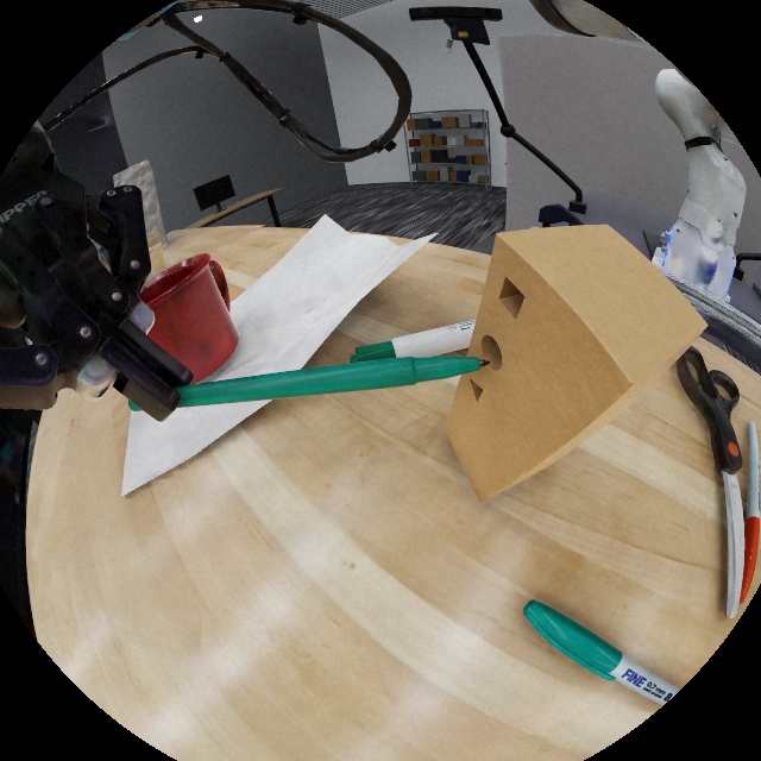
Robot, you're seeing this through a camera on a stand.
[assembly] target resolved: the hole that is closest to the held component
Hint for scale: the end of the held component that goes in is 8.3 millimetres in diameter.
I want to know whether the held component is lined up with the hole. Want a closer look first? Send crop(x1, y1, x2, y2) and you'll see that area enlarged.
crop(390, 290, 570, 470)
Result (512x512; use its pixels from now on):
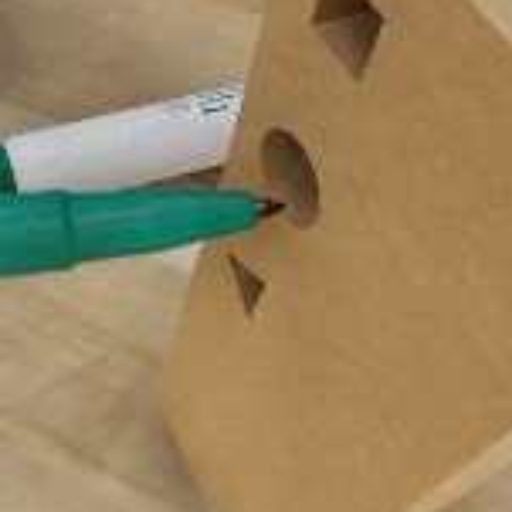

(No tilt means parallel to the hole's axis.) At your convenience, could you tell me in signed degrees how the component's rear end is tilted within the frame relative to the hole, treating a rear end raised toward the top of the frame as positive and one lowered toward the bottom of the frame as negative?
+13°

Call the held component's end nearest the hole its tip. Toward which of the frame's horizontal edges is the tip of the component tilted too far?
Toward the bottom edge

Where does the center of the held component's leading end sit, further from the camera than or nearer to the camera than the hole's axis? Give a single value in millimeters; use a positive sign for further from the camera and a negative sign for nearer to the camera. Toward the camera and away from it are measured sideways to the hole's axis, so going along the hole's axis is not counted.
+2.4

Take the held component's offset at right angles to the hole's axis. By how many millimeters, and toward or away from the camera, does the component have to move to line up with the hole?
2.4 mm toward the camera.

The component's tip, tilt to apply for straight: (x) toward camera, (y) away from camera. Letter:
y
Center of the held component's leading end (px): (284, 206)
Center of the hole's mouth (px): (289, 179)
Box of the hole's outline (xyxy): [260, 128, 319, 229]
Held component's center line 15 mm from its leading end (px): (133, 222)

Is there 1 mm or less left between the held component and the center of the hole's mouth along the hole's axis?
Yes
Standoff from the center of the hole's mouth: 0.2 mm
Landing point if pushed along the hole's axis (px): (286, 206)
